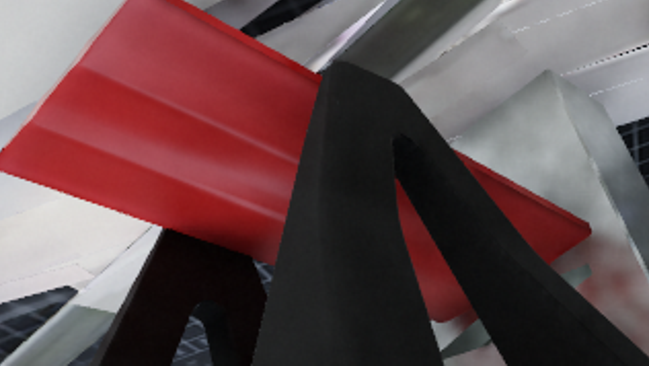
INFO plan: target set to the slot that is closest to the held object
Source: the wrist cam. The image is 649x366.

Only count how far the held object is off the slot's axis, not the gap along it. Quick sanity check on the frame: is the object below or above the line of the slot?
Above
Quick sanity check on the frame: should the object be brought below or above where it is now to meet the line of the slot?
Below
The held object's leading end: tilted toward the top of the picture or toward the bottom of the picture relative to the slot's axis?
down
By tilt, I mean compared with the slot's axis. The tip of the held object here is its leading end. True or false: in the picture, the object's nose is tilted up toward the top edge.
False
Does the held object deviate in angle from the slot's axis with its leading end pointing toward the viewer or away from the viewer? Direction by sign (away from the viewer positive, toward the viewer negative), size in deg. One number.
-5
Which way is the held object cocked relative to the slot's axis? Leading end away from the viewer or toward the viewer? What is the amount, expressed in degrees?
5° toward
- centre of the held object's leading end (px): x=513, y=278
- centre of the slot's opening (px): x=506, y=317
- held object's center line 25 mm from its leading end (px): x=431, y=243
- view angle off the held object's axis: 42°
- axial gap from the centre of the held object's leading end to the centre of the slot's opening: 1.0 mm
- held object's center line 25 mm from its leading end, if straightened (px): x=435, y=256
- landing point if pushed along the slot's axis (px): x=516, y=279
